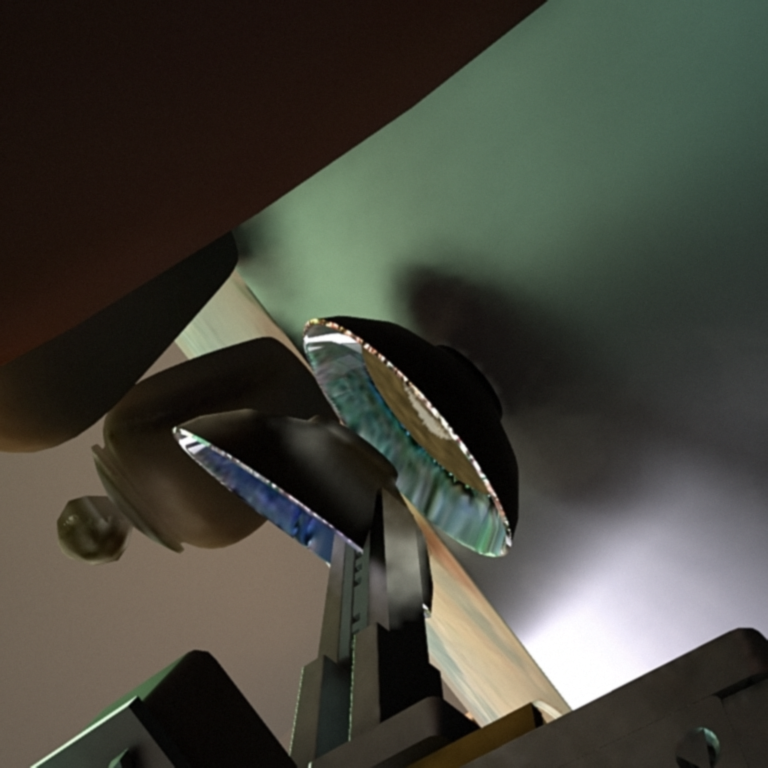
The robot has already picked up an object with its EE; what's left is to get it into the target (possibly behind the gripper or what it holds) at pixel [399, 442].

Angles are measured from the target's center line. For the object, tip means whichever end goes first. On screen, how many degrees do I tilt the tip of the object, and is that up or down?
14°, down

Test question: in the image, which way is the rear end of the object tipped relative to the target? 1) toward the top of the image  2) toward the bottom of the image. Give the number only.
2

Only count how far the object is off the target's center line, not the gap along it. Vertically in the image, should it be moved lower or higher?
Lower
